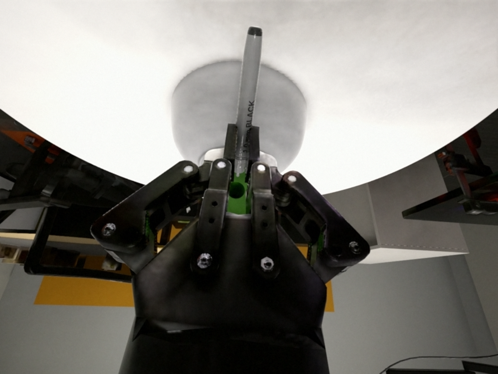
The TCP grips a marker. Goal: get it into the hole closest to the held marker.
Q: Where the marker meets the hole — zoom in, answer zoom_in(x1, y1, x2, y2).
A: zoom_in(170, 130, 280, 240)
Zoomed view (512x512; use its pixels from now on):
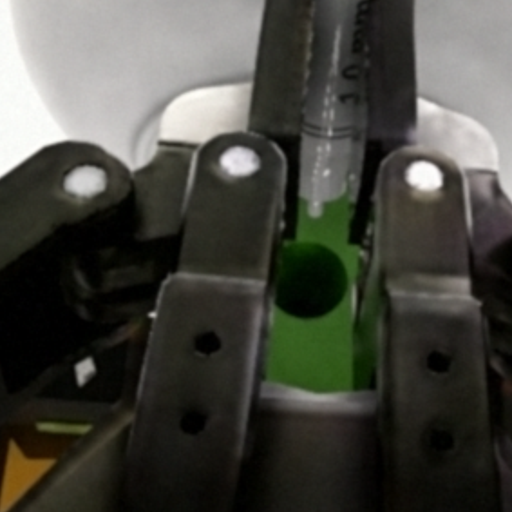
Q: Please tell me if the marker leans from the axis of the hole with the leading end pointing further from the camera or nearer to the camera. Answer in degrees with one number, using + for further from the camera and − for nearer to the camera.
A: -28
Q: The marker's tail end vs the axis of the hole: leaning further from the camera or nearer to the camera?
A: Further
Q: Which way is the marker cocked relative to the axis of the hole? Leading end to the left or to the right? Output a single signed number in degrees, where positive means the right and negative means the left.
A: 0
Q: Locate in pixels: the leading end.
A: [314, 216]
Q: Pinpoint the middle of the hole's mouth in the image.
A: [306, 279]
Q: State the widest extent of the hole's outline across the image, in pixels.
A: 83 px
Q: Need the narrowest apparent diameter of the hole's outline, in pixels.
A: 76 px
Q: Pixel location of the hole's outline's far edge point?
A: [311, 242]
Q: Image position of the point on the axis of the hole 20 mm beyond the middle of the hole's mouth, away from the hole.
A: [311, 239]
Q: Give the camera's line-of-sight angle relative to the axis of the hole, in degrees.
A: 22 degrees
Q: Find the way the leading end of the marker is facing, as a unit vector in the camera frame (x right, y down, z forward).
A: [-0.13, 0.78, 0.62]
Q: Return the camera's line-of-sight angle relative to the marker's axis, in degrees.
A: 54 degrees
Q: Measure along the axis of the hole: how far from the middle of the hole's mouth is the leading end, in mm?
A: 30.0 mm
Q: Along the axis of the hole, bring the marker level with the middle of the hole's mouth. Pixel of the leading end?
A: [306, 279]
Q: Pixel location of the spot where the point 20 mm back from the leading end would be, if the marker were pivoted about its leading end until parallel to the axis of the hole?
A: [320, 162]
